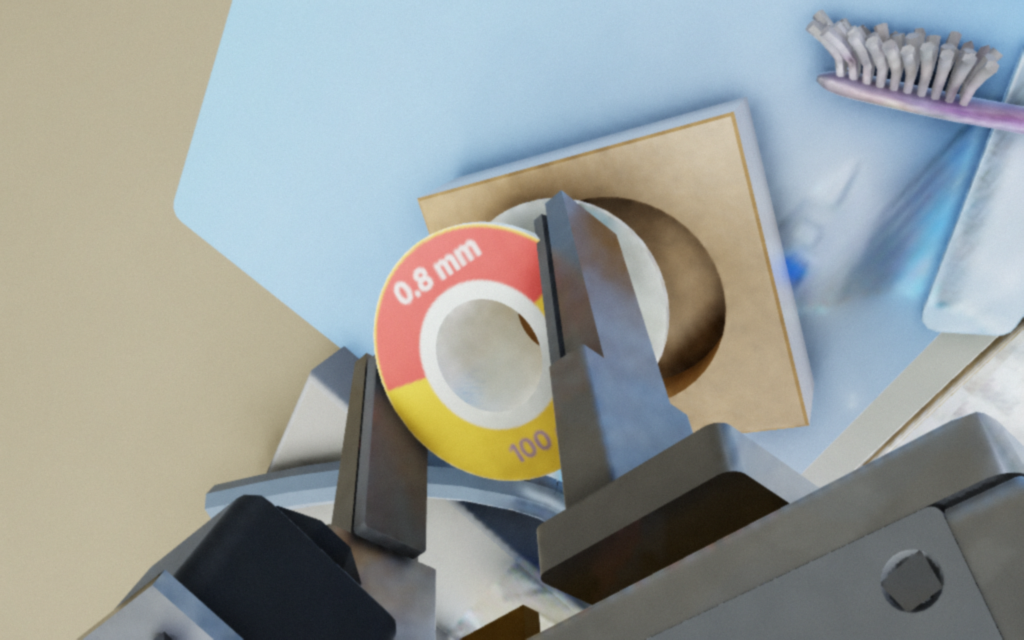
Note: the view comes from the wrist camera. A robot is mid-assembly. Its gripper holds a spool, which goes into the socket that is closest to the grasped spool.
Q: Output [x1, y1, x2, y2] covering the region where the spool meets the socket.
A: [360, 10, 860, 510]
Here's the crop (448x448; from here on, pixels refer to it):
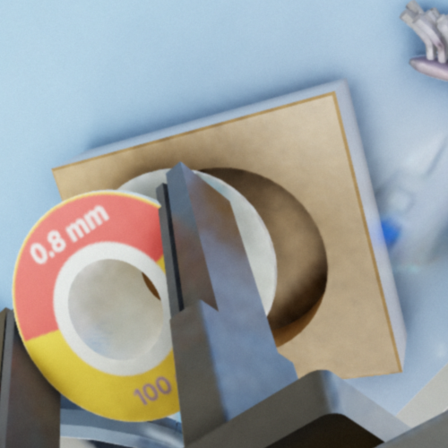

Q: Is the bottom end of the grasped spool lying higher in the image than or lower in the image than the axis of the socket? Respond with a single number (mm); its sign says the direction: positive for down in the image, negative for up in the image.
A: -0.2

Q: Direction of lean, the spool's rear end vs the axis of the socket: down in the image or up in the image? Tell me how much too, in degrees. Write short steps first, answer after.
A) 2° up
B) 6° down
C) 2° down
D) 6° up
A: Leading end at [179, 267]
30 mm back along its center line: [130, 300]
If it were straight, that would be at [137, 315]
The difference has a component of 13.8 px up in the image
At about 4.19 px/mm, that's 13.8 / 4.19 = 3.3 mm
Its rear end leans asin(3.3 / 30) = 6° that way, so its leading end points down in the image
=> D

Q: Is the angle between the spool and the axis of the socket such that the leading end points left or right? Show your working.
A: Leading end at [179, 267]
30 mm back along its center line: [130, 300]
If it were straight, that would be at [137, 315]
The difference has a component of 7.9 px left
At about 4.36 px/mm, that's 7.9 / 4.36 = 1.8 mm
Its rear end leans asin(1.8 / 30) = 3° that way, so its leading end points right
=> Right

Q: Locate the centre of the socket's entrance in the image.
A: [225, 265]

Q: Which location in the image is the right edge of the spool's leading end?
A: [276, 282]

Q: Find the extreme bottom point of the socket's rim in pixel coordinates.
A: [221, 354]

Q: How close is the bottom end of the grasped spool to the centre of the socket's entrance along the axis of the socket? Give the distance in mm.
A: 6.2 mm

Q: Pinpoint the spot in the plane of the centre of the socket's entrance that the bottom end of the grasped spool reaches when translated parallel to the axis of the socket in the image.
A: [186, 259]
